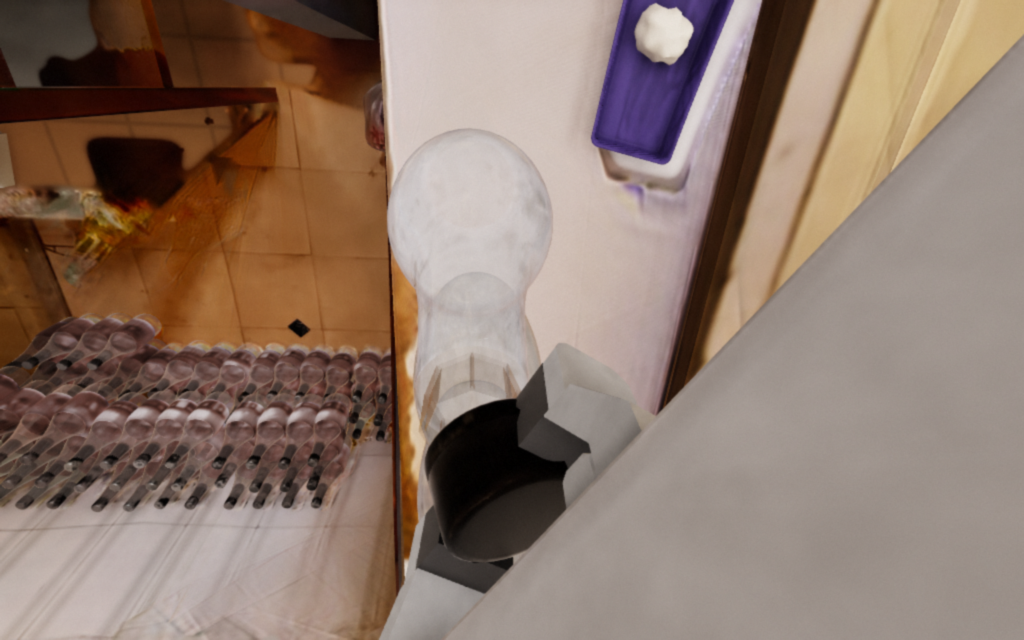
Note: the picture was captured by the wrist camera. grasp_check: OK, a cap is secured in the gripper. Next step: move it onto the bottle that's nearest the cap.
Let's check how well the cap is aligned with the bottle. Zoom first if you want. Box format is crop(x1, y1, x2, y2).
crop(360, 320, 630, 590)
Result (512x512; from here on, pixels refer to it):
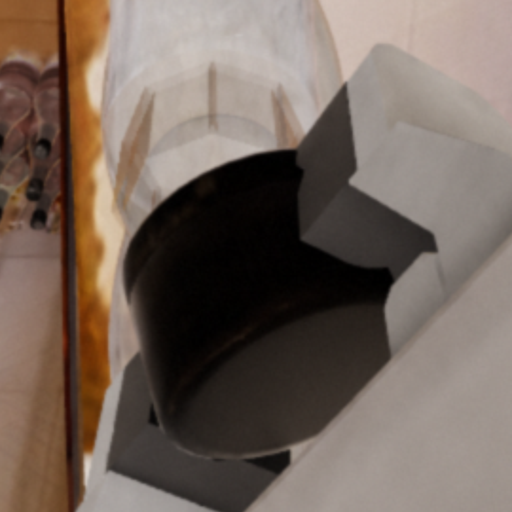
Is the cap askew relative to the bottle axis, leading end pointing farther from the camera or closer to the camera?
closer
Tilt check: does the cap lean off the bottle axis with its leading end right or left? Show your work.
Leading end at (251, 240)
10 mm back along its center line: (281, 315)
If it were straight, that would be at (255, 308)
The difference has a component of 26.4 px right
At about 9.54 px/mm, that's 26.4 / 9.54 = 2.8 mm
Its rear end leans asin(2.8 / 10) = 16° that way, so its leading end points left
Final answer: left
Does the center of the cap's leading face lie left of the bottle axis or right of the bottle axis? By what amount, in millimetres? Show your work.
Leading end at (251, 240), bottle at (215, 207)
Gap along the axis ≈ 6.5 mm
Pushed straight on, it lands at (249, 202)
Its miss has a component of 34.4 px right
Scale that way ≈ 8.3 px/mm
Offset = 34.4 / 8.3 = 4.1 mm
Final answer: right, 4.1 mm
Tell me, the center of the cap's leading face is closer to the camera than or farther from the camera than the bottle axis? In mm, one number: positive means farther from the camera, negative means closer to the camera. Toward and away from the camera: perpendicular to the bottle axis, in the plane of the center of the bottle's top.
-0.5
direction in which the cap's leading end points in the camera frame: [-0.35, -0.59, 0.73]
